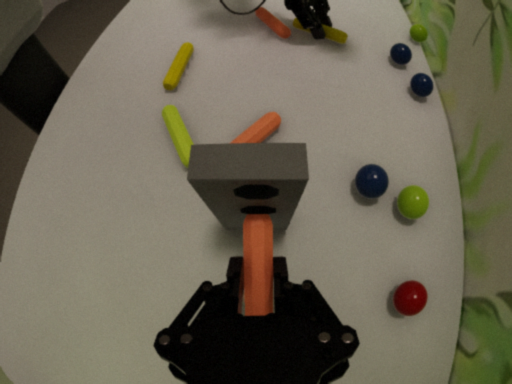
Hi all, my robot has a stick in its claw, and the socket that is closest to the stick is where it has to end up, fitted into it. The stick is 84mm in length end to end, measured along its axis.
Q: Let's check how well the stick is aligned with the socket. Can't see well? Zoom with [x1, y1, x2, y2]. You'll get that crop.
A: [190, 150, 360, 320]
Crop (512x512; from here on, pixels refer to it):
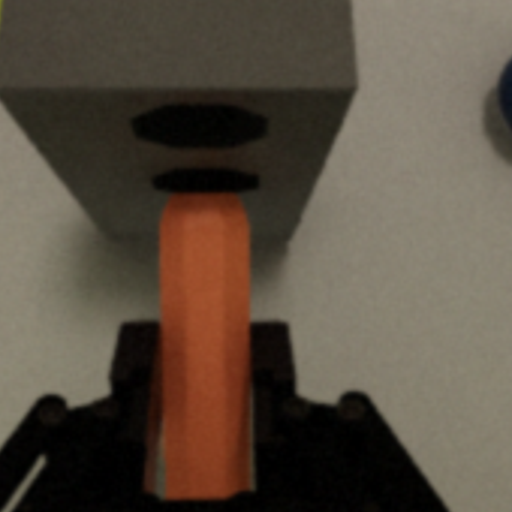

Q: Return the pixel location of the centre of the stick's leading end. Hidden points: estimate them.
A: (204, 193)

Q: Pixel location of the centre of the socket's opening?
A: (205, 182)

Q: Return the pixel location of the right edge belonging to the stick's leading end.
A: (239, 192)

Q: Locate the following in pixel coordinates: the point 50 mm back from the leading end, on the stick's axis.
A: (207, 419)

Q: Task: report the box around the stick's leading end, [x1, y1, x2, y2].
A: [168, 192, 239, 193]

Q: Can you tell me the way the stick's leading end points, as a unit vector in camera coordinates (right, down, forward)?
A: [-0.01, -1.00, 0.09]

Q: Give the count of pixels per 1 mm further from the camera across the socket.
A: 1.2

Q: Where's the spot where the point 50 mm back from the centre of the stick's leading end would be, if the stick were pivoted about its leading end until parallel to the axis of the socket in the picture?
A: (202, 430)

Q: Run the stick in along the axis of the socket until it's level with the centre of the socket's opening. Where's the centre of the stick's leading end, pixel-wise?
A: (204, 180)

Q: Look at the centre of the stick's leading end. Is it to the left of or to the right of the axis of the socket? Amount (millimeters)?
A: 0 mm

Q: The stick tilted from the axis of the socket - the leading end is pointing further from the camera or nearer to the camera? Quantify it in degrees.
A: Nearer, 14 degrees

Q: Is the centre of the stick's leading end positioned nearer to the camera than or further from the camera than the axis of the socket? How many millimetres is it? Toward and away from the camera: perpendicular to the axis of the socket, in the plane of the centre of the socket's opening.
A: Hard to tell from this view: somewhere between 11 mm nearer and 0 mm. A closer look or another angle would help.

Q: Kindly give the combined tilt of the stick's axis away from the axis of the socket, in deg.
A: 14 degrees
